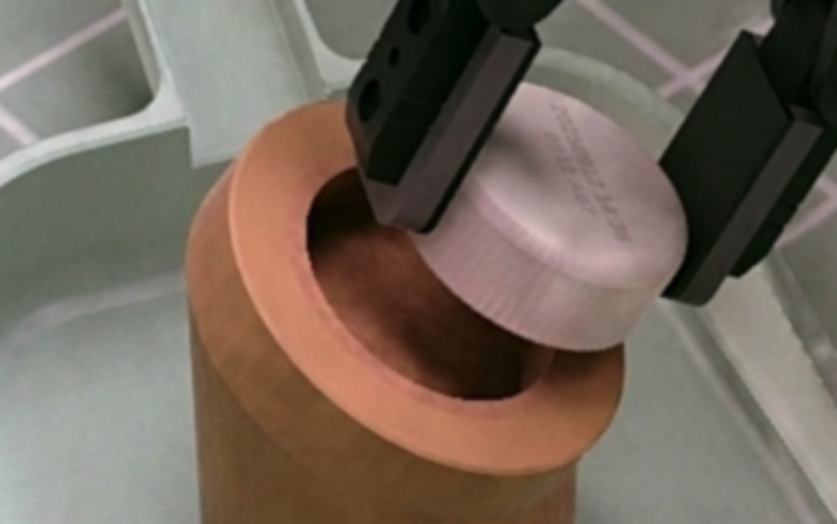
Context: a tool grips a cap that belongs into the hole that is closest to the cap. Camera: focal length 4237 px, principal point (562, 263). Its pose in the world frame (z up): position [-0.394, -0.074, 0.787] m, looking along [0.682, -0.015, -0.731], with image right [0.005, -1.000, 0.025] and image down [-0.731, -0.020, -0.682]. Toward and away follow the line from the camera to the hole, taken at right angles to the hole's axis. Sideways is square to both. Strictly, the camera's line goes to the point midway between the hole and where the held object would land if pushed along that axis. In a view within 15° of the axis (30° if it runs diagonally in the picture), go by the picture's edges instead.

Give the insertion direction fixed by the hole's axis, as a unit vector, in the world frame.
[0.00, 0.50, -0.86]
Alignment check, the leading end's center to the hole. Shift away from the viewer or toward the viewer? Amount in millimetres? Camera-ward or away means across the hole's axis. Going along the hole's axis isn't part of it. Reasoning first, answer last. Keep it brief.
Leading end at (519, 249), hole at (433, 280)
Gap along the axis ≈ 6.2 mm
Pushed straight in, it lands at (498, 273)
Its miss has a component of 48.6 px away from the viewer
Scale that way ≈ 4.32 px/mm
Offset = 48.6 / 4.32 = 11.2 mm
Answer: 11.2 mm toward
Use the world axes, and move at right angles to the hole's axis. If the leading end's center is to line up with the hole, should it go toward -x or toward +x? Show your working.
Move to the right ≈ -6.5 mm, along [-0.47, -0.76, -0.44]
Move away from the viewer ≈ -11.3 mm, along [0.88, -0.41, -0.24]
x: -6.5 × -0.47 + -11.3 × 0.88 = -6.9 mm
Answer: -x
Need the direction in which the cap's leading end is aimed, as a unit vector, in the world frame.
[-0.14, 0.47, -0.87]
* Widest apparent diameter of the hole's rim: 291 px
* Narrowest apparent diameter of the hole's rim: 187 px
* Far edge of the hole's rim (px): (493, 212)
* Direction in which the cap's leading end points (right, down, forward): [-0.49, 0.69, 0.53]
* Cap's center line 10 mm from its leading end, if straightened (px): (555, 209)
